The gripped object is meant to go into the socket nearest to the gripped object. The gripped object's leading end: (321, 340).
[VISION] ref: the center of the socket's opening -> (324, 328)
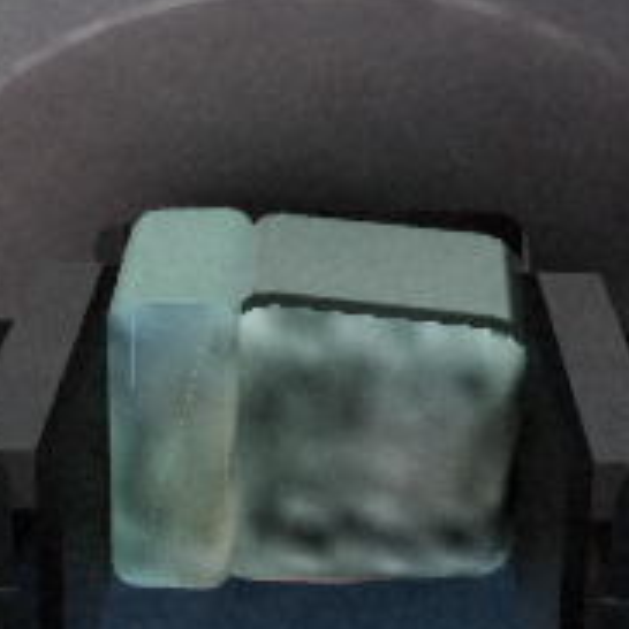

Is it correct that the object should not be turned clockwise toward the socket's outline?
Yes
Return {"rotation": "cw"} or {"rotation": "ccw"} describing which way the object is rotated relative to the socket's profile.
{"rotation": "cw"}
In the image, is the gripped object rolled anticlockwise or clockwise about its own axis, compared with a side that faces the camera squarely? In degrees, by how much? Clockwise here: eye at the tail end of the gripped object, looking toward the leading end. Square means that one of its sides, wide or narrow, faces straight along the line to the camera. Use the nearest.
1 degree clockwise
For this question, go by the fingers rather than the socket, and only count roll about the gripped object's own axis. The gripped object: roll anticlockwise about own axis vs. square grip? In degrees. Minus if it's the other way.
-1
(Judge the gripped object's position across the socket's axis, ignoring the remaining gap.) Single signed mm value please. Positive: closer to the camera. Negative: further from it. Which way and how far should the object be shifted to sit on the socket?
-5.9
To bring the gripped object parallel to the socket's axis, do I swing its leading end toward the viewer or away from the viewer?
toward
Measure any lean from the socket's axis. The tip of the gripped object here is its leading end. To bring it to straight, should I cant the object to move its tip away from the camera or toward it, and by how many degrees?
Tip toward the camera, 21°
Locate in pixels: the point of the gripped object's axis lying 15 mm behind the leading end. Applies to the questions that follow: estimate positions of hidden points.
(319, 425)
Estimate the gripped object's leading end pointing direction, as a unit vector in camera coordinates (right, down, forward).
[-0.01, -0.32, 0.95]
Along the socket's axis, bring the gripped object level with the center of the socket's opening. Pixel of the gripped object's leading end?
(322, 283)
